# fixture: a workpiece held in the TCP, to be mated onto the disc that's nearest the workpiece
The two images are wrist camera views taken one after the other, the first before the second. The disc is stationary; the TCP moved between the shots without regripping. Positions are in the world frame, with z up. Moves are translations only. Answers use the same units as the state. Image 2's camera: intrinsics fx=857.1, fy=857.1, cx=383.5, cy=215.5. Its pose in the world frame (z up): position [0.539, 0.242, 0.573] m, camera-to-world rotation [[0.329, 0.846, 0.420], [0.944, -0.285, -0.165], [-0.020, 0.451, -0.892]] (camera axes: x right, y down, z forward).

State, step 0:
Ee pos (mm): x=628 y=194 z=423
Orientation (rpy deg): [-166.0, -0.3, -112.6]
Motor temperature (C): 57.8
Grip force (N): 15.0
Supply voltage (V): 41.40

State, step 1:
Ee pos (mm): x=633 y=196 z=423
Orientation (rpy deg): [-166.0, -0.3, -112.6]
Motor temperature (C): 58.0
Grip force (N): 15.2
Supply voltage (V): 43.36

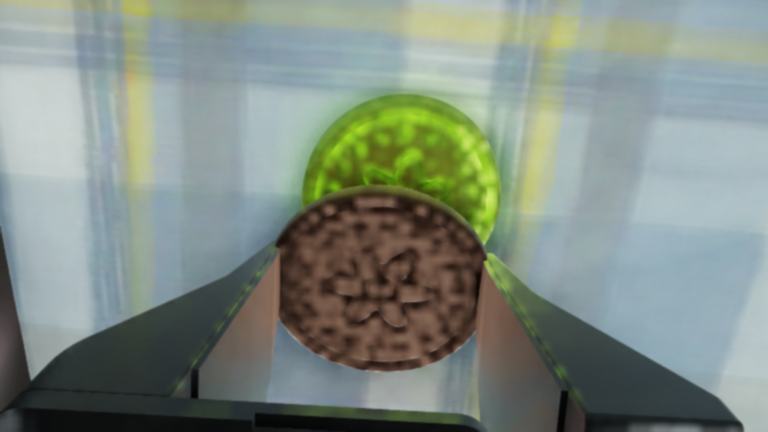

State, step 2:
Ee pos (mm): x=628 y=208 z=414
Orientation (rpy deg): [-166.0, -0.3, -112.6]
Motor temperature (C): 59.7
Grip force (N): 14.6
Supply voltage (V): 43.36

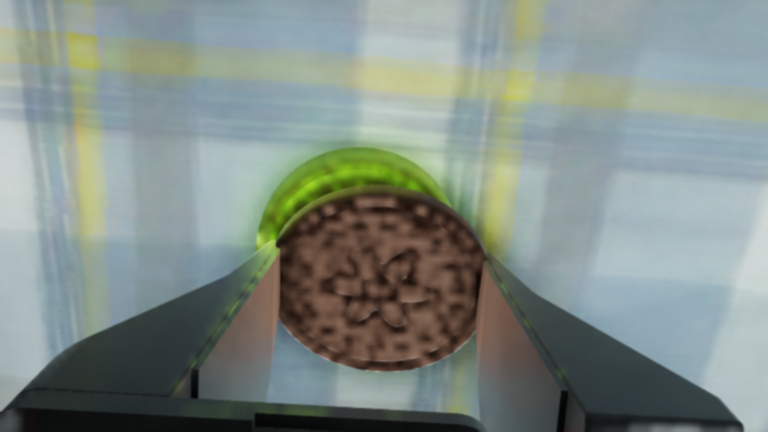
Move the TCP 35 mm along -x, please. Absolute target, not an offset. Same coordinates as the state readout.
x=593 y=208 z=414
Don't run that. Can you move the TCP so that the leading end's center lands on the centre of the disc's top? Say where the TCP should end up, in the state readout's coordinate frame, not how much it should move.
x=623 y=205 z=412
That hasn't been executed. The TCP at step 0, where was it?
x=628 y=194 z=423
